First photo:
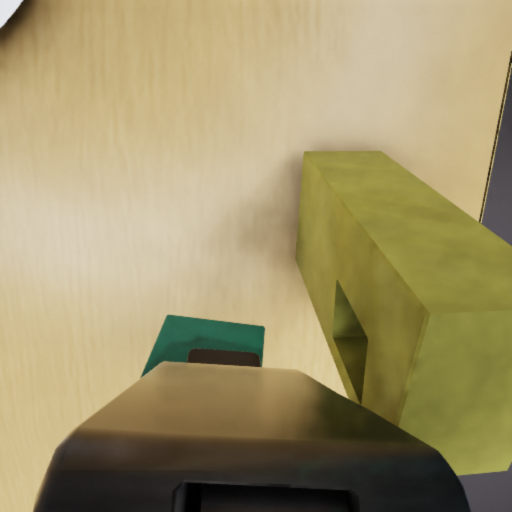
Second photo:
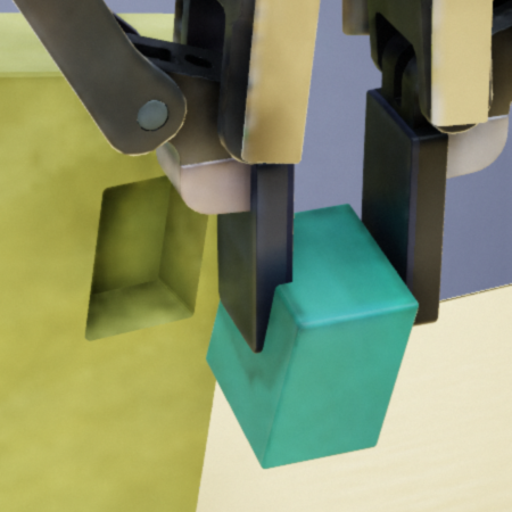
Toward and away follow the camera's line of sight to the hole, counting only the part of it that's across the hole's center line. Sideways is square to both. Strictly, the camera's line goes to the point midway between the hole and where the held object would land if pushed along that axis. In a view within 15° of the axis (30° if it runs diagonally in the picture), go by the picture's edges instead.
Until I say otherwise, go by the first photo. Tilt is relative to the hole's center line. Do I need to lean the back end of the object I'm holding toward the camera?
Yes.

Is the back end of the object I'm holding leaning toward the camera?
No.

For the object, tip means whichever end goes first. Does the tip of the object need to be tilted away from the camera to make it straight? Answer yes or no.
yes

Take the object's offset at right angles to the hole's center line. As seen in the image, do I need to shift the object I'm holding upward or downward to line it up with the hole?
upward

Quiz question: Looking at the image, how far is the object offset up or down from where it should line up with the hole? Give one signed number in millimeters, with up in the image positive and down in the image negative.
-13 mm

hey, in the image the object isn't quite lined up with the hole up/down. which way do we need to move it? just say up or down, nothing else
up

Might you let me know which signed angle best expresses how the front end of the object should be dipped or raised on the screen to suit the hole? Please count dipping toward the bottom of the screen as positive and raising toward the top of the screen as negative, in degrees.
-10°
